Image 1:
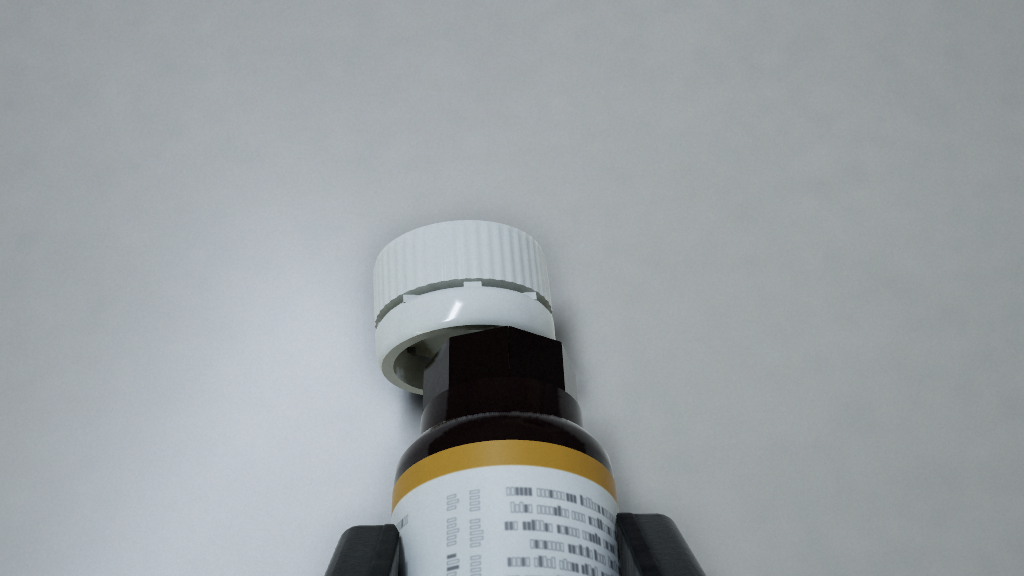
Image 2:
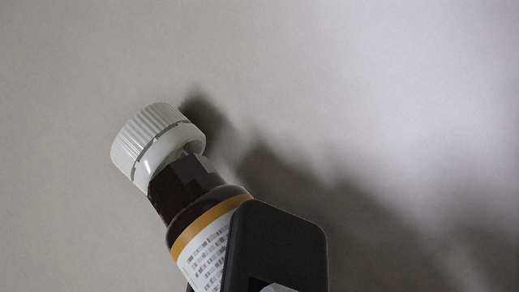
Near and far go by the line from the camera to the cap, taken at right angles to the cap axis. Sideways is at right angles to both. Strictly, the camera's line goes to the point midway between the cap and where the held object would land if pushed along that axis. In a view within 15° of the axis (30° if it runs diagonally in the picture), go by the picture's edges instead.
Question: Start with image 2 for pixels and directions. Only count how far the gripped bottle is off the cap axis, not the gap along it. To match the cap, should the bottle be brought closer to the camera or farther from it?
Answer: Farther
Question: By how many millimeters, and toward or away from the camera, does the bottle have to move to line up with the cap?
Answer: 7 mm away from the camera.
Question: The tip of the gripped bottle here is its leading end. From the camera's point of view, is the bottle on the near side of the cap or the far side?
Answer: The near side.
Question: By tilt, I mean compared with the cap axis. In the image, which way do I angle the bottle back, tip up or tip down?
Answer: Tip down
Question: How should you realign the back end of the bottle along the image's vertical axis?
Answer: Tilt it up
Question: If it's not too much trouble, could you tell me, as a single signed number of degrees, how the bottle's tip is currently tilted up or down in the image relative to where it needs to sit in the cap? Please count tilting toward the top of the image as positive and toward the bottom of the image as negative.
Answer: +10°
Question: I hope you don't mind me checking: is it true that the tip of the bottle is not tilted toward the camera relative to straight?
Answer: Yes
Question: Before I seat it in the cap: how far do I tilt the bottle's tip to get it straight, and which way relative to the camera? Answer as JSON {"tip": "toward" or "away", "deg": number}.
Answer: {"tip": "toward", "deg": 5}
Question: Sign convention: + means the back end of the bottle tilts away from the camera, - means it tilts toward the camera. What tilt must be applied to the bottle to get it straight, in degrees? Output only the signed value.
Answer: +5
